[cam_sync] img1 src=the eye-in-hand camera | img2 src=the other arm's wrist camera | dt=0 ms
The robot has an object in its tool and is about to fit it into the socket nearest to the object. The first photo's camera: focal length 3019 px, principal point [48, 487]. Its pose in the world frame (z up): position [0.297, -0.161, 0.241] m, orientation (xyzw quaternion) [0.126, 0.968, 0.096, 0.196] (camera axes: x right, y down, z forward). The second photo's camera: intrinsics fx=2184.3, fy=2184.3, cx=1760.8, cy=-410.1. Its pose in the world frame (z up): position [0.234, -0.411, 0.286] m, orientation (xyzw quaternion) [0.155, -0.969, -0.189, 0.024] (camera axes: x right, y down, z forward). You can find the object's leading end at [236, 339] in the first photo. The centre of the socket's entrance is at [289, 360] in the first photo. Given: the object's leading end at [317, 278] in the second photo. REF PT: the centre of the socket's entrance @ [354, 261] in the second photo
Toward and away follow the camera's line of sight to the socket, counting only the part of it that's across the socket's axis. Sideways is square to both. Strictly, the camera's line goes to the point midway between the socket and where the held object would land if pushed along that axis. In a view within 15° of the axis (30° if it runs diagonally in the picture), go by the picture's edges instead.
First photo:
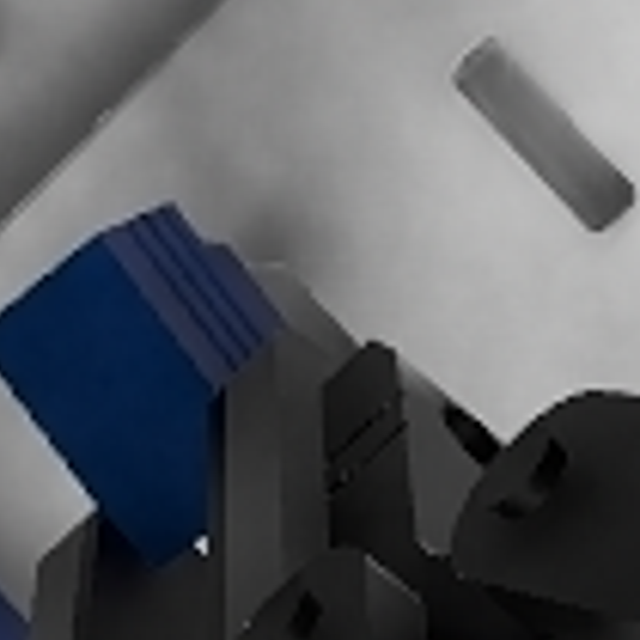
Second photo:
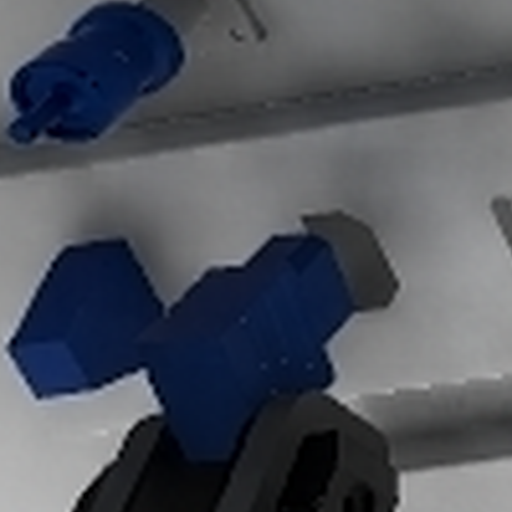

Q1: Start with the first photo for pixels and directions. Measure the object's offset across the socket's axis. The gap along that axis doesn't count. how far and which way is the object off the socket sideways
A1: 1.8 mm left
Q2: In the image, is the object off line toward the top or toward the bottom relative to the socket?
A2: Toward the top
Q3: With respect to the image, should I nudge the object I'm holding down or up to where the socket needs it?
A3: down
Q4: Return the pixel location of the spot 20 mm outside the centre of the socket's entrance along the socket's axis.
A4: [211, 414]
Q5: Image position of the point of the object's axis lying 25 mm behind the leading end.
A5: [127, 404]
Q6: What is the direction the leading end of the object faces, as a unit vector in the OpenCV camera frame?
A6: [0.36, -0.22, 0.91]
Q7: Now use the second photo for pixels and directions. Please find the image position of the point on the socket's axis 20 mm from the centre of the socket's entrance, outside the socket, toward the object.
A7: [270, 352]
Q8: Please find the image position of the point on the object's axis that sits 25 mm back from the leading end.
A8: [205, 396]
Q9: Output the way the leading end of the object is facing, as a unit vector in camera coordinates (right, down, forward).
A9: [0.00, -0.36, 0.93]
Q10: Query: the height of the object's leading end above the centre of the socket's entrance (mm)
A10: 8.3 mm
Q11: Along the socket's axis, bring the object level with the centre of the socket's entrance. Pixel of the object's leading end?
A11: [350, 242]
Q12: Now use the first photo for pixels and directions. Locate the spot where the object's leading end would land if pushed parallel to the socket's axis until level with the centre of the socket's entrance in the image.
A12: [267, 319]
